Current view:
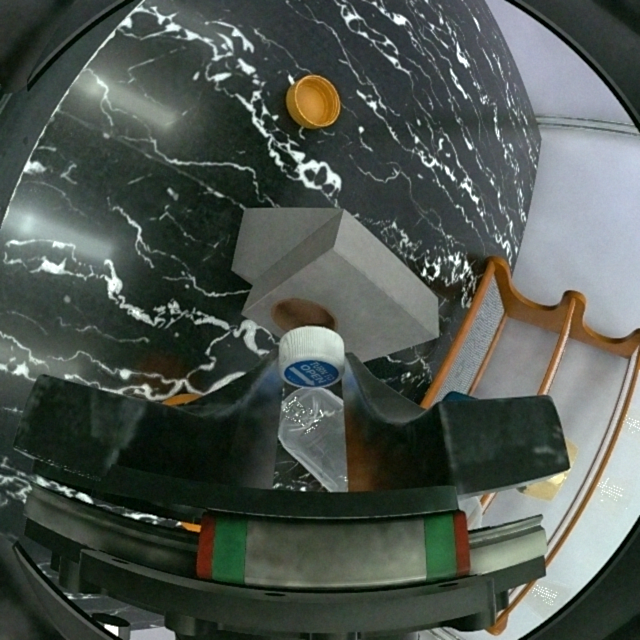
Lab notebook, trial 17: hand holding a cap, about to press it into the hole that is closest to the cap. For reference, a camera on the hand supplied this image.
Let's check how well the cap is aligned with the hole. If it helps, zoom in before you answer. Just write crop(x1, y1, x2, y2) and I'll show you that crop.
crop(240, 260, 380, 400)
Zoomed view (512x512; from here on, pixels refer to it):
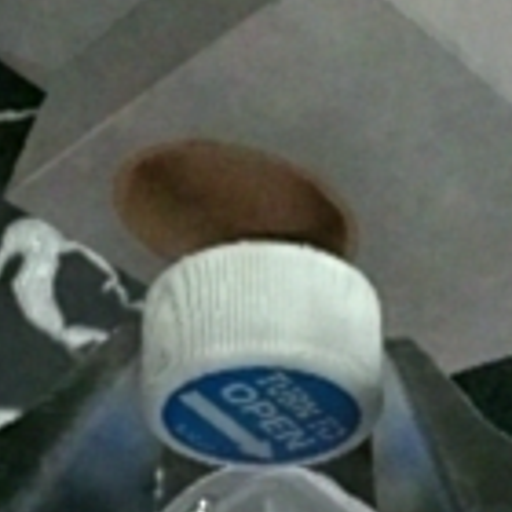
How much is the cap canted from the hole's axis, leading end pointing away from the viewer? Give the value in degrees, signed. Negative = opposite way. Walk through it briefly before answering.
Leading end at (261, 313)
10 mm back along its center line: (261, 379)
If it were straight, that would be at (244, 380)
The difference has a component of 4.1 px toward the viewer
At about 3.45 px/mm, that's 4.1 / 3.45 = 1.2 mm
Its tail end leans asin(1.2 / 10) = 7° that way, so its leading end points away from the viewer
=> 7
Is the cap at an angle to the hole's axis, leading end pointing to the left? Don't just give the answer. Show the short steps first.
Leading end at (261, 313)
10 mm back along its center line: (261, 379)
If it were straight, that would be at (244, 380)
The difference has a component of 15.5 px to the right
At about 8.02 px/mm, that's 15.5 / 8.02 = 1.9 mm
Its tail end leans asin(1.9 / 10) = 11° that way, so its leading end points to the left
=> yes
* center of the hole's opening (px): (234, 221)
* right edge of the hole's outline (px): (346, 251)
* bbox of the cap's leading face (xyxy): [145, 240, 379, 374]
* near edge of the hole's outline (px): (249, 154)
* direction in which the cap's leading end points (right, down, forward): [-0.01, -0.77, 0.63]
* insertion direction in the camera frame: [0.20, -0.81, 0.56]
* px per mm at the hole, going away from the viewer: 4.1
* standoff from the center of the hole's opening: 11.8 mm
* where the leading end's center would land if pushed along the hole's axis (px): (280, 238)
